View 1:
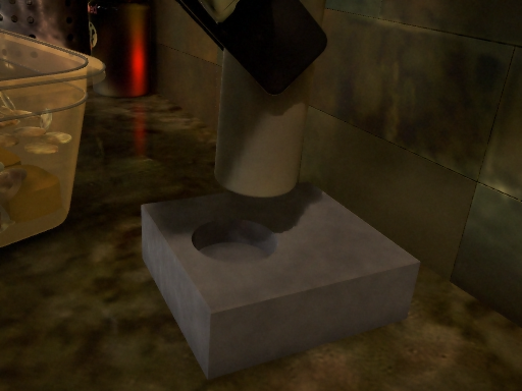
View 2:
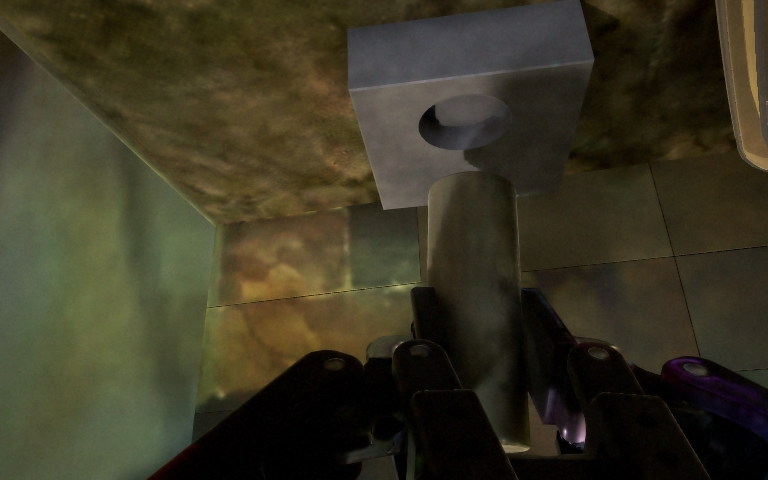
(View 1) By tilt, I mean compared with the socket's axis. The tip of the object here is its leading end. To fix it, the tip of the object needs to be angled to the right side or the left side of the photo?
It needs to be angled to the right side.
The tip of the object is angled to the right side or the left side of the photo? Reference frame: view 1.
It is angled to the left side.
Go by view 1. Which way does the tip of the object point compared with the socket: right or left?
Left
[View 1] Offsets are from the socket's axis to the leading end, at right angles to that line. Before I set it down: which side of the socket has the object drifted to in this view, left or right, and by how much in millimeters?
Right, 5.3 millimeters
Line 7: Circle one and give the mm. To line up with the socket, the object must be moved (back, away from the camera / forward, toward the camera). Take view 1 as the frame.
Forward, toward the camera, 2.7 mm
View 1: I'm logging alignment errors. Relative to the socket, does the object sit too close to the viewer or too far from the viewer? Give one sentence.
It sits too far from the viewer.
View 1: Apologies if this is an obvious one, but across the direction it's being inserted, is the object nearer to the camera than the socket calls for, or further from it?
further
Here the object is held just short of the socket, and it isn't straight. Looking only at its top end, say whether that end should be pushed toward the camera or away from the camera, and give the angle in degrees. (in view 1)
Away from the camera, 4°
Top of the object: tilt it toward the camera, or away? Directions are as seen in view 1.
Away
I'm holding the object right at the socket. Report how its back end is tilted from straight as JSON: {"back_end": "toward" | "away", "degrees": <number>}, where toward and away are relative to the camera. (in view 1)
{"back_end": "toward", "degrees": 4}
